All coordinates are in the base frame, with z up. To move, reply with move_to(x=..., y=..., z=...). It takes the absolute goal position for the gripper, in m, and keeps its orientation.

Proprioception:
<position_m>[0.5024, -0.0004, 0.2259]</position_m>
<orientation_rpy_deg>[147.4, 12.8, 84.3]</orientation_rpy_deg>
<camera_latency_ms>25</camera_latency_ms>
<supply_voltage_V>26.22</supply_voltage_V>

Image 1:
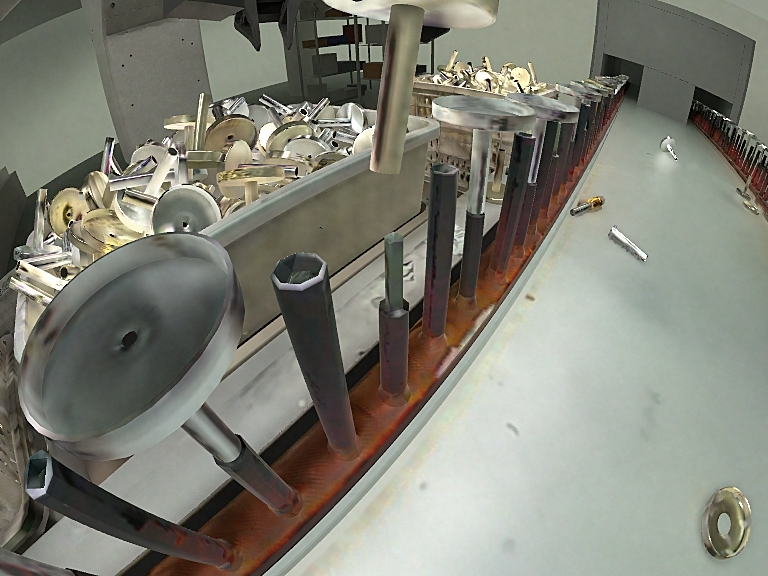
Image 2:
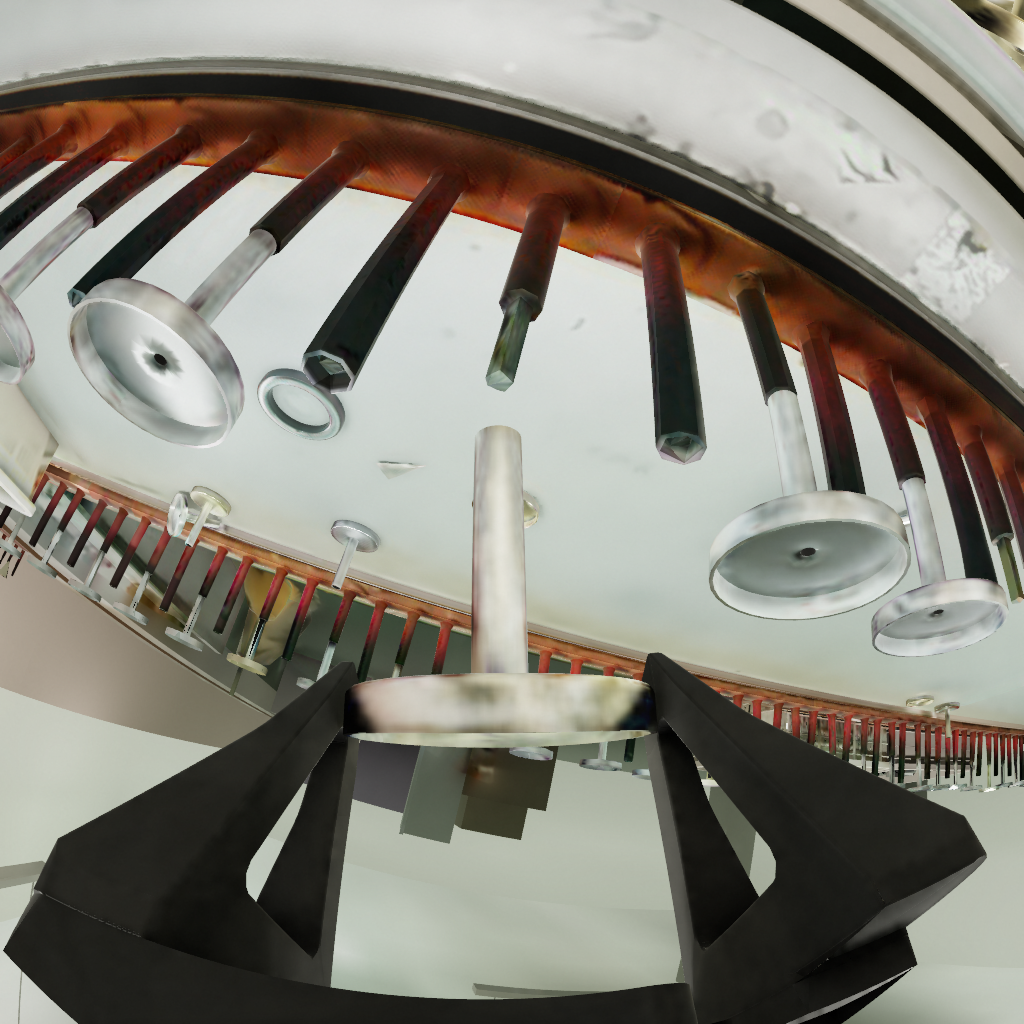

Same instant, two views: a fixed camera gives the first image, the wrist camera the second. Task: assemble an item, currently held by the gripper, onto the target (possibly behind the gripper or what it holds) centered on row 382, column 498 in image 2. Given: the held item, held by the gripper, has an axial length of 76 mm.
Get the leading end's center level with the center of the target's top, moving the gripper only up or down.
move_to(x=0.5024, y=-0.0004, z=0.1986)
